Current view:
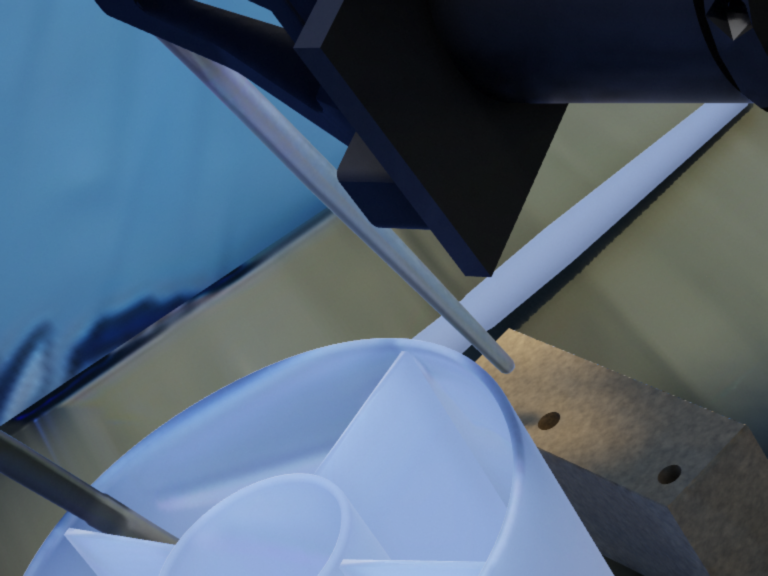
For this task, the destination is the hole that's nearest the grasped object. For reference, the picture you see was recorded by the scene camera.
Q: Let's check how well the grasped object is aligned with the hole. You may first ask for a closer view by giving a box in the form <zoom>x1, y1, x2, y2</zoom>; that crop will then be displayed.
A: <zoom>420, 230, 670, 480</zoom>
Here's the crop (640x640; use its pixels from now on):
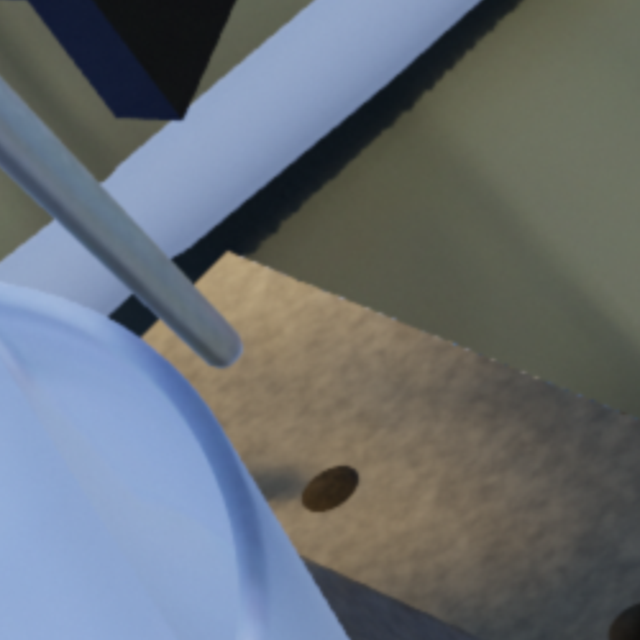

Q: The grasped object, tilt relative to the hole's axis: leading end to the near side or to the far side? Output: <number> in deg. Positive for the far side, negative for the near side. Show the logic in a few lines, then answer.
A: If it were straight, the grasped object would be seen about 55° from end-on
It's seen about 54° from end-on
Its tail end leans 55 - 54 = 1° to the near side, so its leading end points to the far side
Answer: 1

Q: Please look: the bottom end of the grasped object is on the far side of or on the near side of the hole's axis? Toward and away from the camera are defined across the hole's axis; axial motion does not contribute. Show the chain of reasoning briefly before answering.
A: Leading end at [232, 358], hole at [330, 488]
Gap along the axis ≈ 19.8 mm
Pushed straight in, it lands at [328, 508]
Its miss has a component of 15.3 px to the near side
Scale that way ≈ 6.44 px/mm
Offset = 15.3 / 6.44 = 2.4 mm
Answer: Near side

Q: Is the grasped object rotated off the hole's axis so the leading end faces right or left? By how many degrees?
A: 10° right
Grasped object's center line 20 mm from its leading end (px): [103, 227]
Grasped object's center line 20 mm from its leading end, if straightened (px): [131, 201]
